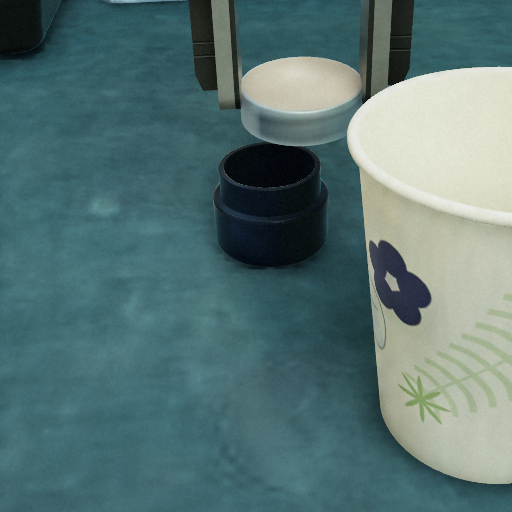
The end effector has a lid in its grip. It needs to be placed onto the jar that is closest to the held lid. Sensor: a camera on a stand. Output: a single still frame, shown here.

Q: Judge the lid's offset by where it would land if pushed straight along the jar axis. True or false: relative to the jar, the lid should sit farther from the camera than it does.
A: True
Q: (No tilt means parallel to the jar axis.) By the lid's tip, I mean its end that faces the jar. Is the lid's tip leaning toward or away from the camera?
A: It's leaning away from the camera.
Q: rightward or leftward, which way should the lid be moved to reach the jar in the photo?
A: leftward
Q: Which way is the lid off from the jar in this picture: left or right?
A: right
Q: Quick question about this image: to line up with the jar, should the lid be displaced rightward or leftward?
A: It should be displaced leftward.
